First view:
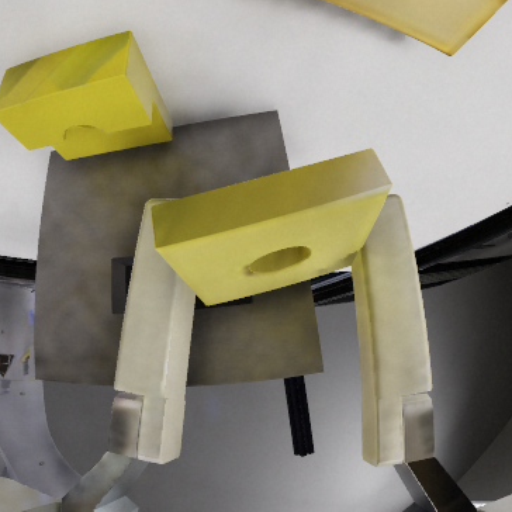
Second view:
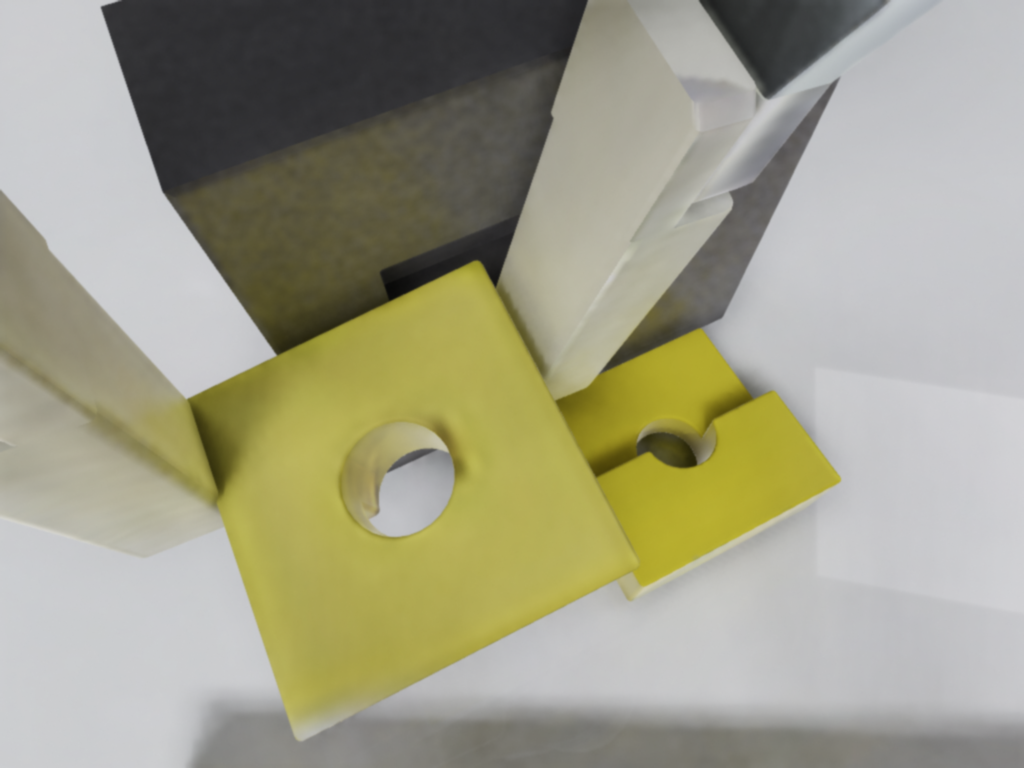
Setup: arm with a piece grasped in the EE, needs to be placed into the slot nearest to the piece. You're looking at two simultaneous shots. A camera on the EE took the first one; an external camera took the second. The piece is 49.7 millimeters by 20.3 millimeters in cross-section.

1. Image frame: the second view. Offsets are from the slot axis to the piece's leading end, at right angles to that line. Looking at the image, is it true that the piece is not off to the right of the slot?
Yes
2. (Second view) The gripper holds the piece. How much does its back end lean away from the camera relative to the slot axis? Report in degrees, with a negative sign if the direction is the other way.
7
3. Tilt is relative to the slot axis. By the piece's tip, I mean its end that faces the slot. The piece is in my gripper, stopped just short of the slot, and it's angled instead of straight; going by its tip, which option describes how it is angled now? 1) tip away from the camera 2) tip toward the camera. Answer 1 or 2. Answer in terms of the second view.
2
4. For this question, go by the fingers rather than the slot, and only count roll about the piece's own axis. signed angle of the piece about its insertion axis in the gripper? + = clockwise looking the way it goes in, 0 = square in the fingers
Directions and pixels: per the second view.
-15°
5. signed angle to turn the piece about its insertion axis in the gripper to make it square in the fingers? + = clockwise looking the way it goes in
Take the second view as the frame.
+15°
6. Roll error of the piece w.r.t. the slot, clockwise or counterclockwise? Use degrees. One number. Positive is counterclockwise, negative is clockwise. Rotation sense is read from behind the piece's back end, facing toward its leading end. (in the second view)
8
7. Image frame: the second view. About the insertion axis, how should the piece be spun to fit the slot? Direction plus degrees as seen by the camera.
CW 8°
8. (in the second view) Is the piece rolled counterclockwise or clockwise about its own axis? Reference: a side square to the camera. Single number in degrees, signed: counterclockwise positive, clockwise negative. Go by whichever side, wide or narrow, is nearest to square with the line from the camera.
9
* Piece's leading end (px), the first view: (273,259)
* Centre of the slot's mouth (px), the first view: (176,280)
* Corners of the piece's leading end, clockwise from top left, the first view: (195,250), (332,213), (353,265), (206,306)
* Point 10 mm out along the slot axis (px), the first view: (168,275)
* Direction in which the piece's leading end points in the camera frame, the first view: [0.12, 0.55, 0.82]
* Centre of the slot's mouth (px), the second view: (527,253)
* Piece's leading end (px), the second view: (353,350)
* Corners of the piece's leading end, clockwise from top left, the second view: (181,400), (479,257), (494,309), (245,430)
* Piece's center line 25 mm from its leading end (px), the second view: (411,484)
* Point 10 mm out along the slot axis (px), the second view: (554,295)
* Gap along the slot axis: 3 mm
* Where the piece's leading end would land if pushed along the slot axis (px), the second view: (347,337)
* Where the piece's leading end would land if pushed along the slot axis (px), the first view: (273,261)
